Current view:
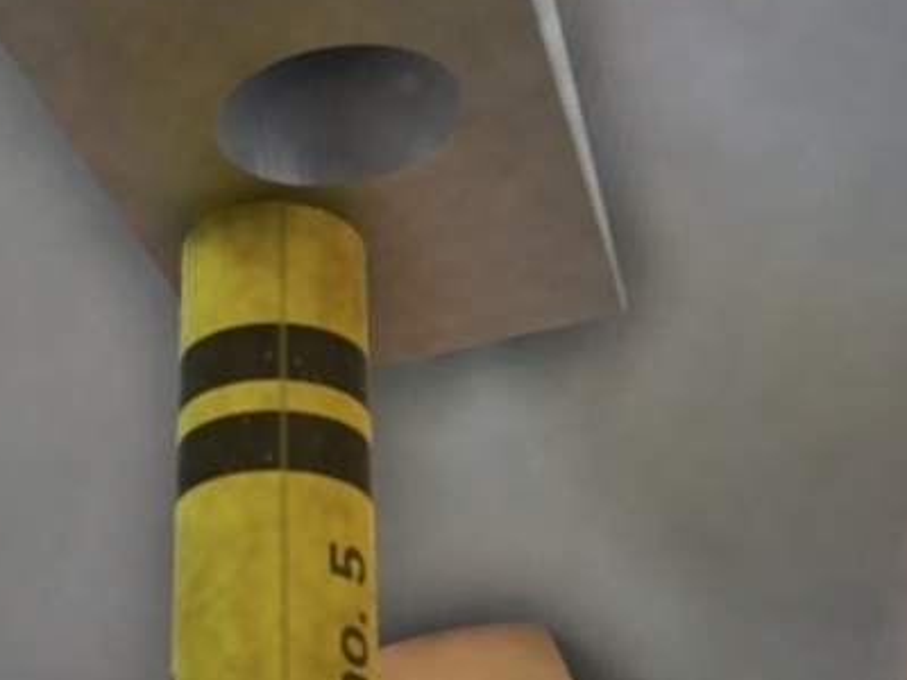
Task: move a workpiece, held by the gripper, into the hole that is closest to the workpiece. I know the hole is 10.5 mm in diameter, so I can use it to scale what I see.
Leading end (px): [273, 244]
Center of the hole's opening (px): [340, 118]
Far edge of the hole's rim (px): [347, 183]
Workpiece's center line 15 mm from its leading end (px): [274, 562]
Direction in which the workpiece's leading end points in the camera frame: [0.00, -0.82, 0.57]
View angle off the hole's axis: 56.9°
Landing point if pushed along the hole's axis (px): [272, 235]
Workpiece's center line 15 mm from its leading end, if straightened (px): [314, 561]

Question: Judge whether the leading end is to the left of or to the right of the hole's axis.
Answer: Left

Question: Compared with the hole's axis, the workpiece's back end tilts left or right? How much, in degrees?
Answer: Left, 6.2°

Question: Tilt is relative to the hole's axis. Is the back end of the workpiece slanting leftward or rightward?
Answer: It slants leftward.

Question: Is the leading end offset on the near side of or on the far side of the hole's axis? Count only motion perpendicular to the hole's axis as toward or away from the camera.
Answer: Far side

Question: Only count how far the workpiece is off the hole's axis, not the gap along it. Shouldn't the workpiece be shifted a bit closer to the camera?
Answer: Yes
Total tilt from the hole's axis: 6.2°
